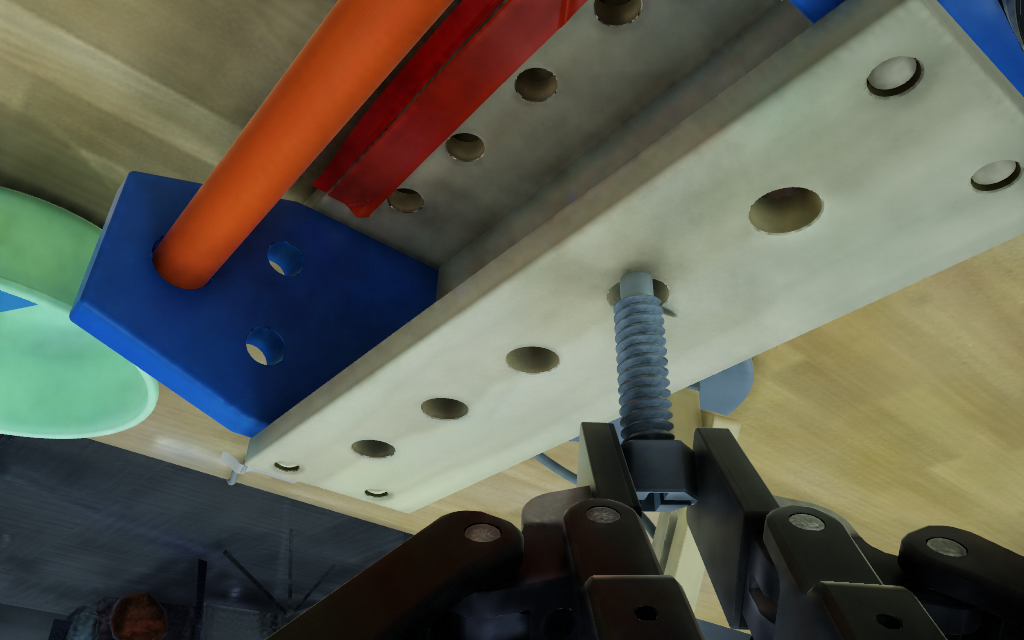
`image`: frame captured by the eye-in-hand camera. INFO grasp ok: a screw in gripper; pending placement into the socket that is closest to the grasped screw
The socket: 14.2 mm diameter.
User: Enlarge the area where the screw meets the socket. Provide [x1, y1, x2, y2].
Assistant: [520, 160, 790, 430]
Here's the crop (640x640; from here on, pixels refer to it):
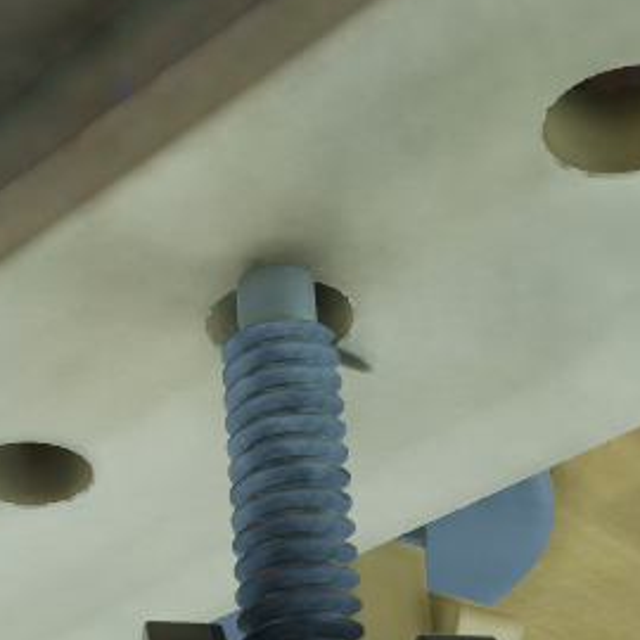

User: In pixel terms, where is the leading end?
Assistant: (274, 278)

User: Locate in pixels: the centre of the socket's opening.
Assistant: (281, 322)

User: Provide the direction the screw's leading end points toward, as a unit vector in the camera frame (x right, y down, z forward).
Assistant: [0.00, -0.90, 0.44]

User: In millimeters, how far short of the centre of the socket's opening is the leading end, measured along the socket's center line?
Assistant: 1 mm

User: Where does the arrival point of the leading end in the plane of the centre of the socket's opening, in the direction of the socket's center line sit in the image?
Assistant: (273, 268)

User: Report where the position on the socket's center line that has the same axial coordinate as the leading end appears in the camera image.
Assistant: (281, 332)

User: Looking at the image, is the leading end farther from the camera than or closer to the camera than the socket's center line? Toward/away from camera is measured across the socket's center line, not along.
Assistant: Closer

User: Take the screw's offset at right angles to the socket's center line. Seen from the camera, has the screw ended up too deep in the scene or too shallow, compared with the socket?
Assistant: Too shallow

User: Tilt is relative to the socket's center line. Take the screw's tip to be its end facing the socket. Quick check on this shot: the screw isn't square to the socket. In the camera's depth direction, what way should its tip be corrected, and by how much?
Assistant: Away from the camera, 7.2°

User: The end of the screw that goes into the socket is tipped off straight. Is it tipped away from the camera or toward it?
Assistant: toward

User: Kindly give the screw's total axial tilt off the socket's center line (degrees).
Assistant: 7.2
